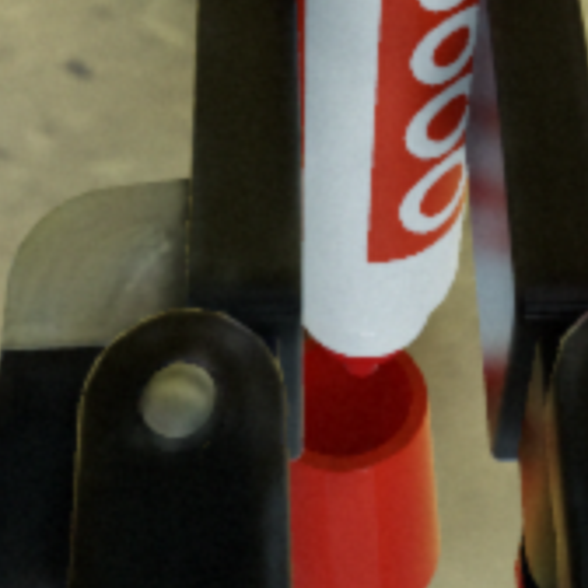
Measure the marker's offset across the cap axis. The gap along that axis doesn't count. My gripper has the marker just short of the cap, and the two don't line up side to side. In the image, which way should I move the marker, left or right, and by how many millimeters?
Left, 2 mm
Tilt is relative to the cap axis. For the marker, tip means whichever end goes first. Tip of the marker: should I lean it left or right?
Right.
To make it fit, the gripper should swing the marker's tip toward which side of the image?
Right
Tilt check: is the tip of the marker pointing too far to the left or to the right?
left
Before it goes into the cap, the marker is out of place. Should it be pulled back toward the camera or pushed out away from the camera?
Pushed out
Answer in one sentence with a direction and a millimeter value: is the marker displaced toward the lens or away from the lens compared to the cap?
It is displaced 3 mm toward the lens.
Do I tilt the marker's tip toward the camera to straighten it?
Yes.
